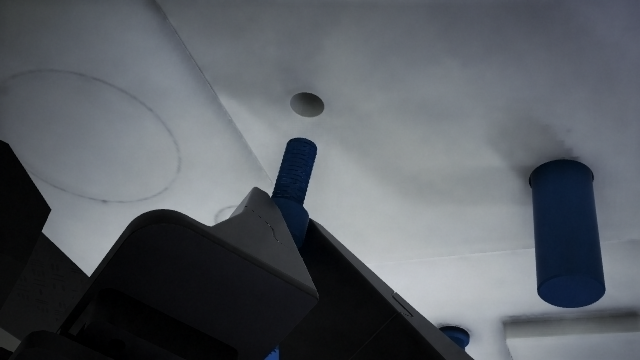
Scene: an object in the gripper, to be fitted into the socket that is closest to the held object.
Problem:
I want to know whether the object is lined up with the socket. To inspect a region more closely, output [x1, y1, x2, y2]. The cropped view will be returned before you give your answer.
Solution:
[150, 10, 360, 220]
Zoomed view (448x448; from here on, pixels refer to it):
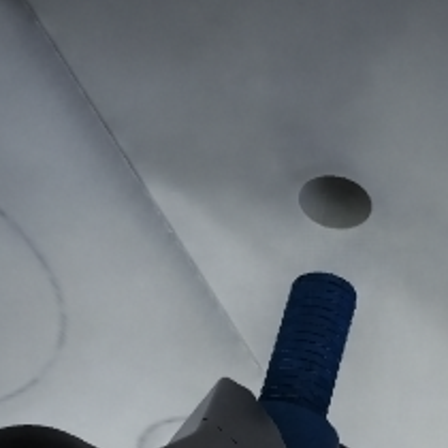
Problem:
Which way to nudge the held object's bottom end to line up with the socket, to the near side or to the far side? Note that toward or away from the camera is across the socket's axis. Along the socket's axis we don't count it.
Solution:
near side
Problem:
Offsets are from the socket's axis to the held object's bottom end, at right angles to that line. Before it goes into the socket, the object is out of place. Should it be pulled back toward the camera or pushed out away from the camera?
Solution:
Pulled back
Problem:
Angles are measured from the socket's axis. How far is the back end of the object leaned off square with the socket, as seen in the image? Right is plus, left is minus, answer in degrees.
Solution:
-3°
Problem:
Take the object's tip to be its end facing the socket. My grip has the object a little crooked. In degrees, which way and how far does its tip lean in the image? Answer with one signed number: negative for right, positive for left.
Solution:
-3°
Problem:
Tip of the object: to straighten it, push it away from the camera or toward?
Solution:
Away
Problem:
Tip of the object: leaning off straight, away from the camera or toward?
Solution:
Toward
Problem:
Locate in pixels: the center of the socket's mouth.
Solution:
(334, 203)
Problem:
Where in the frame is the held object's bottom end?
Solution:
(324, 292)
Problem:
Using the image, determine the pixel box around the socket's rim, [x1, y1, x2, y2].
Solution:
[298, 176, 370, 229]
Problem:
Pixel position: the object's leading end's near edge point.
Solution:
(328, 272)
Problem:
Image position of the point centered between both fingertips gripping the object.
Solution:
(277, 440)
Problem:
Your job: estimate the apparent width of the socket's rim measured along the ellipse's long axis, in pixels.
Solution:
73
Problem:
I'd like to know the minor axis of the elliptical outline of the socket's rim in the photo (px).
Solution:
51
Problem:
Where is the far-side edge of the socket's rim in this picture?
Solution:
(329, 228)
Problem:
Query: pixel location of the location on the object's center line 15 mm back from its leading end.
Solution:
(296, 393)
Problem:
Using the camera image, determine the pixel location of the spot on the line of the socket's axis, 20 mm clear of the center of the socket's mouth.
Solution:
(309, 325)
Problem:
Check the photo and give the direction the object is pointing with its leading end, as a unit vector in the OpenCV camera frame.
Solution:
[0.20, -0.81, 0.55]
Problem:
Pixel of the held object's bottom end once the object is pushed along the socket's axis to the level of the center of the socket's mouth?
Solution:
(337, 230)
